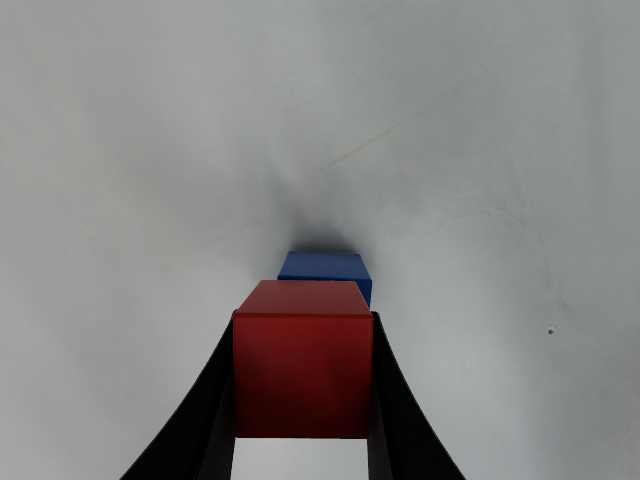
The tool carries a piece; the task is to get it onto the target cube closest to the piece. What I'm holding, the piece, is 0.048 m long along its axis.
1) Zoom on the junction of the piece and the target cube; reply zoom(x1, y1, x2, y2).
zoom(190, 240, 410, 460)
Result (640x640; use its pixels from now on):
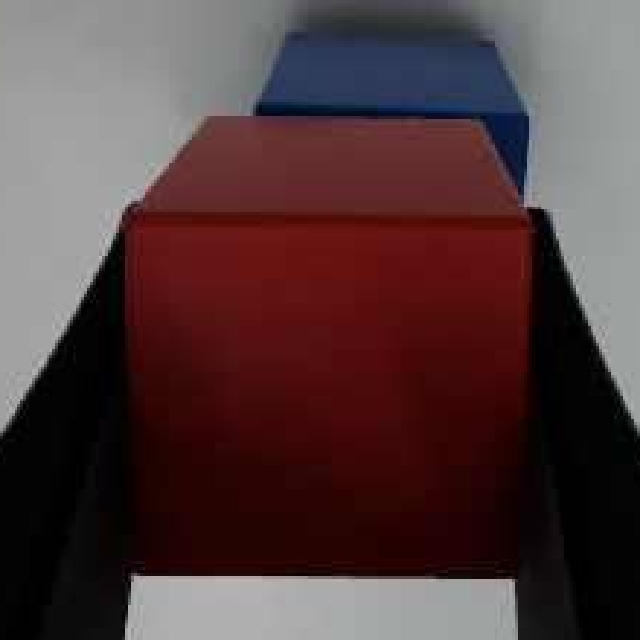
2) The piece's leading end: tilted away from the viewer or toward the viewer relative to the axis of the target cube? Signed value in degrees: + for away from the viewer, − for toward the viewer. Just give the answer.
6.9
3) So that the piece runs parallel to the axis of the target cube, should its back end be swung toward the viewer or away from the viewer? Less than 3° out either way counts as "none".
Away
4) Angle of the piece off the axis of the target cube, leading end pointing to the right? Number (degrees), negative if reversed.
-0.6
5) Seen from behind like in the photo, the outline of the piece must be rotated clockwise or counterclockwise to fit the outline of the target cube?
clockwise
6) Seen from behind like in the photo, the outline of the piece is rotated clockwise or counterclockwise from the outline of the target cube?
counterclockwise
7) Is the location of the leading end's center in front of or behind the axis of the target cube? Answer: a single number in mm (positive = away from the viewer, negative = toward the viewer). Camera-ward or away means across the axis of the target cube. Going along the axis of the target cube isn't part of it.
-0.2
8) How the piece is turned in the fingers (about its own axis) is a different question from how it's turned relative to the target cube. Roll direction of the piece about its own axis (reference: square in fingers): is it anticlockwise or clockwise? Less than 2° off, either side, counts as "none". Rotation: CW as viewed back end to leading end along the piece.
none
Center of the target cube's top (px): (385, 237)
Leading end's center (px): (342, 244)
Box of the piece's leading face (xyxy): [204, 114, 482, 369]
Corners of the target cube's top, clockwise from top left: (251, 103), (533, 116), (510, 362), (248, 349)
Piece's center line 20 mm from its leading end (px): (337, 296)
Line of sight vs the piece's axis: 22.4°
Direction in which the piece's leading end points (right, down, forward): [-0.01, -0.11, 0.99]
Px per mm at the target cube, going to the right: 5.5
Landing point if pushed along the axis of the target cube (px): (343, 234)
